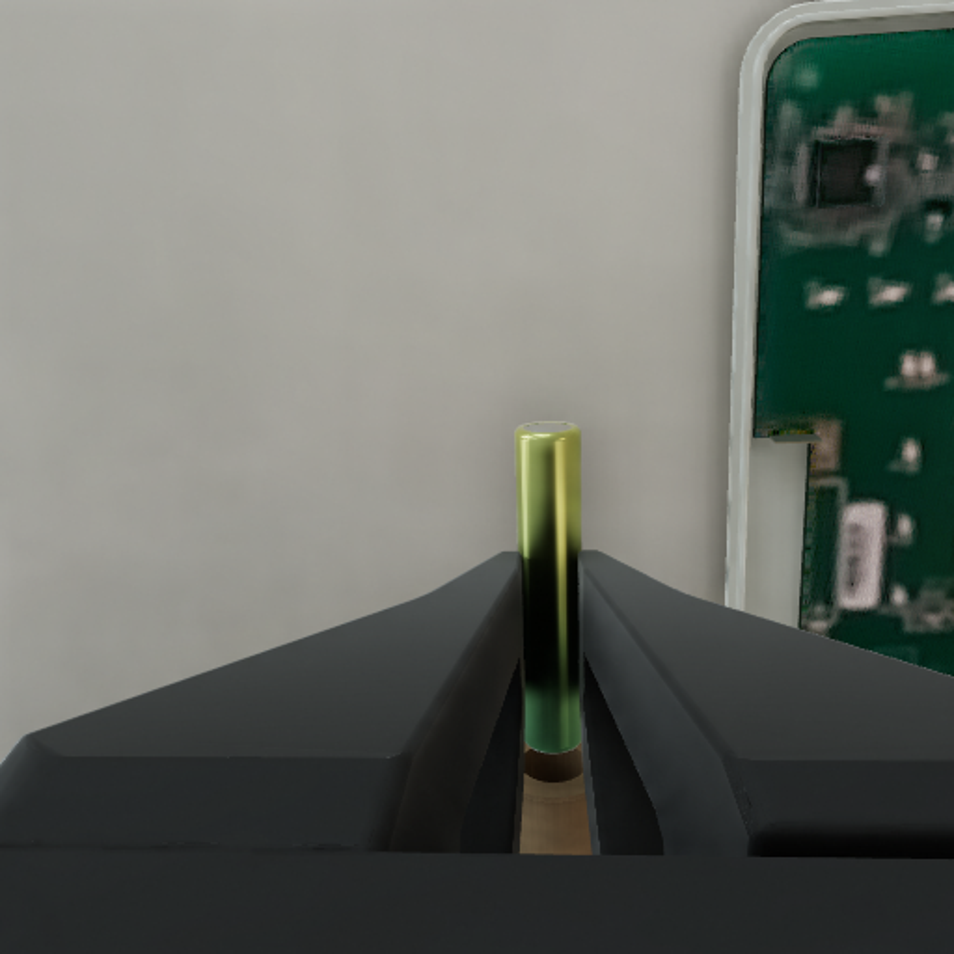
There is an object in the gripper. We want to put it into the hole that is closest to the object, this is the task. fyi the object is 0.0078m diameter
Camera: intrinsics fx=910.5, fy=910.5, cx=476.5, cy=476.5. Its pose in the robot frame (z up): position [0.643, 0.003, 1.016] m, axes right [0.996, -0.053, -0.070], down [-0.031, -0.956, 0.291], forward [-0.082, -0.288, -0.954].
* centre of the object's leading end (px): (553, 744)
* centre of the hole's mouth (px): (553, 762)
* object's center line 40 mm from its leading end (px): (547, 439)
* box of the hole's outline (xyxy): [520, 743, 587, 782]
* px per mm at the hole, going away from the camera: 4.4
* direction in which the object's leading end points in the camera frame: [0.04, 0.97, 0.26]
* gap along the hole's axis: 6.2 mm
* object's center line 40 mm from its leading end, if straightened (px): (542, 441)
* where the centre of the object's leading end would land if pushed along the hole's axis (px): (554, 785)

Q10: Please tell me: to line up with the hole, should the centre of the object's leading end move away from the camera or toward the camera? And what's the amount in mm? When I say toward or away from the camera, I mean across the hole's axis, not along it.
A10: away, 5.2 mm

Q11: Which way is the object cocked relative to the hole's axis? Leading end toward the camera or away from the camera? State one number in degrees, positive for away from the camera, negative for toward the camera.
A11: -2

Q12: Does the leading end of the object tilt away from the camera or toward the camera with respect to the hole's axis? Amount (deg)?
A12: toward, 2°

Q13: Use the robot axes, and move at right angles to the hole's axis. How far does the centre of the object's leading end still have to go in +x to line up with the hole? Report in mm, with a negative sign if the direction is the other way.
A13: -0.1

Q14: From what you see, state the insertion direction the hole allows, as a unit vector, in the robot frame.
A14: [0.00, -1.00, 0.00]

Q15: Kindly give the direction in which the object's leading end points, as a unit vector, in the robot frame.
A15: [-0.01, -1.00, 0.03]

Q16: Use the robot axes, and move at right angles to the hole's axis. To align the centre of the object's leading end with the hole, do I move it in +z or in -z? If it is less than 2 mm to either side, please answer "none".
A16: -z
